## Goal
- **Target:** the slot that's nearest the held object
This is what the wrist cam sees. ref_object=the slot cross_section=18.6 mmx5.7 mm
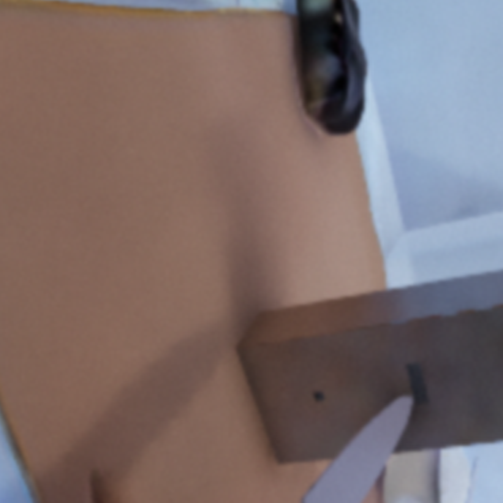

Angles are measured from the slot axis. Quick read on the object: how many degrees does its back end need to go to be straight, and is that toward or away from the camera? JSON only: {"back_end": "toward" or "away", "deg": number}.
{"back_end": "away", "deg": 7}
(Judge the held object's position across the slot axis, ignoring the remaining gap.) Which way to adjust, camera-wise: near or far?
Near.
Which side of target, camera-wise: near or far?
Far.
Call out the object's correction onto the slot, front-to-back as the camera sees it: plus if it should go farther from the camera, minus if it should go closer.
-4.1 mm
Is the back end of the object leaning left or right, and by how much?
Left, 10°
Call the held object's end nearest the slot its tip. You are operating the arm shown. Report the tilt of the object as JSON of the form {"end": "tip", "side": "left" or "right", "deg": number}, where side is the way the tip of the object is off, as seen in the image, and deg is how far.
{"end": "tip", "side": "right", "deg": 10}
